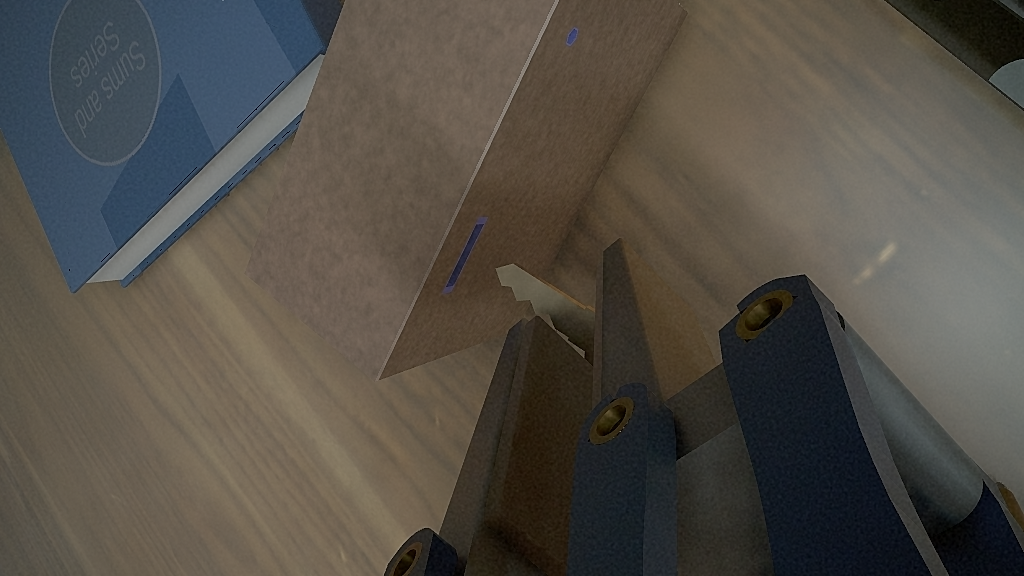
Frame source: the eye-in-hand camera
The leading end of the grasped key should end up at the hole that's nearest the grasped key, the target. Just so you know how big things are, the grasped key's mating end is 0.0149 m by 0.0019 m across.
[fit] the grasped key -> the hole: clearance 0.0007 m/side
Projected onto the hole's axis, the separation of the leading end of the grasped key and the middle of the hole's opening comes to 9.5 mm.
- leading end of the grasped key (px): (497, 267)
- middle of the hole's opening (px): (464, 255)
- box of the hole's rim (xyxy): [445, 224, 483, 287]
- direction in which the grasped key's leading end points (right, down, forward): [-0.80, -0.54, 0.27]
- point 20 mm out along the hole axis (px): (534, 304)
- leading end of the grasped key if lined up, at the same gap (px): (497, 278)
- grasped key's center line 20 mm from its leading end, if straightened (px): (573, 319)
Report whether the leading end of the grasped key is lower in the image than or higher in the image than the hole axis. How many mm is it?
higher, 2.1 mm
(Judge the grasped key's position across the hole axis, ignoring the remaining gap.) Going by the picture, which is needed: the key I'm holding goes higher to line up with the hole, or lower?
lower
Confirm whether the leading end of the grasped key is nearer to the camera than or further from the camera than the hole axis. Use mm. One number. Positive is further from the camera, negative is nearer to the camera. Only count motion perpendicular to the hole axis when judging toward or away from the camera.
-3.7
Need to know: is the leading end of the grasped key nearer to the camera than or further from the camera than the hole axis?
nearer
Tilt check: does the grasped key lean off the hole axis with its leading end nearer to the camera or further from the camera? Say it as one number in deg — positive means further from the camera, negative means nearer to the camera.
-3.7
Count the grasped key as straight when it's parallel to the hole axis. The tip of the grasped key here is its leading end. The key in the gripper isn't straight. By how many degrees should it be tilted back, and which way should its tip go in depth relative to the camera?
3.7°, tip away from the camera
